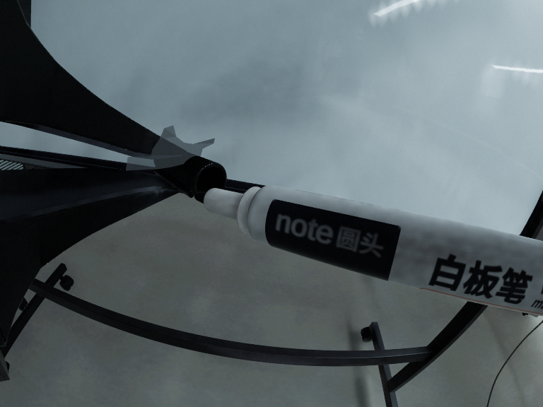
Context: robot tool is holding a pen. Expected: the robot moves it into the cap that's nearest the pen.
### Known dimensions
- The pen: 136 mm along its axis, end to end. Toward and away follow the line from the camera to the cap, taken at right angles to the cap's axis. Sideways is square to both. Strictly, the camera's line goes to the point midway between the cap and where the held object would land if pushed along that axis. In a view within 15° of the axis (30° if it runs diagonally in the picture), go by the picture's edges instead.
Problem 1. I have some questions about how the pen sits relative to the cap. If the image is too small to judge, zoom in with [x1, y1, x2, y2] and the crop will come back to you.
[120, 130, 270, 280]
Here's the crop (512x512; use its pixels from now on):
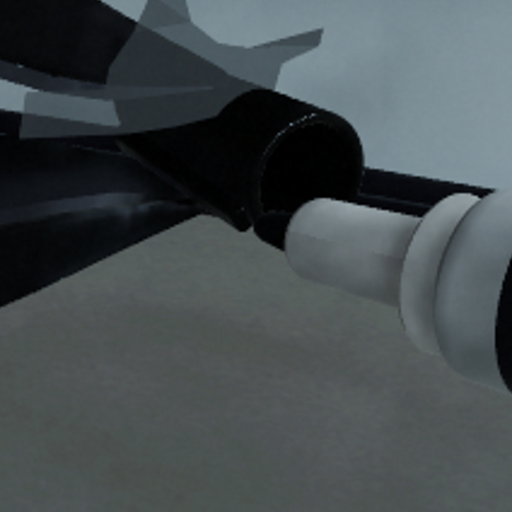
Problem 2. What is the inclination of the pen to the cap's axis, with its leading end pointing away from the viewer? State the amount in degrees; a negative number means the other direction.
-2
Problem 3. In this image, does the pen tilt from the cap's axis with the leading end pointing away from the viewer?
No
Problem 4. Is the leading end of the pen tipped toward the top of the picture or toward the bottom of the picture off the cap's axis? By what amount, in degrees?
Down, 12 degrees
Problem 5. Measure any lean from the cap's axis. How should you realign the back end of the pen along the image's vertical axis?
Tilt it down
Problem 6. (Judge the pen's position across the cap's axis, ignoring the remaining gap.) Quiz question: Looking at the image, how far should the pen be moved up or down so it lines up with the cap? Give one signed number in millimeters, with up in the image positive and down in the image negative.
+6.3 mm
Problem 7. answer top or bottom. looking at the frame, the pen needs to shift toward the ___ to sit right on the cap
top
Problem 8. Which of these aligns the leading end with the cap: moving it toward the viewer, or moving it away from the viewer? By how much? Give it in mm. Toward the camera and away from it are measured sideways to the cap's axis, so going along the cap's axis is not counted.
Away, 5.5 mm
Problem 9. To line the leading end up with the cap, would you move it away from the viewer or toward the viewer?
Away
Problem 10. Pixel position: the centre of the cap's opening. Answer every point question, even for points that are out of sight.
[310, 180]
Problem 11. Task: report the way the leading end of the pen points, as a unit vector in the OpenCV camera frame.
[-0.84, -0.19, 0.51]
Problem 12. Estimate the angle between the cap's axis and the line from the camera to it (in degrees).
42 degrees
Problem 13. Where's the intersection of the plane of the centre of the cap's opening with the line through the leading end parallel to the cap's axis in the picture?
[242, 214]
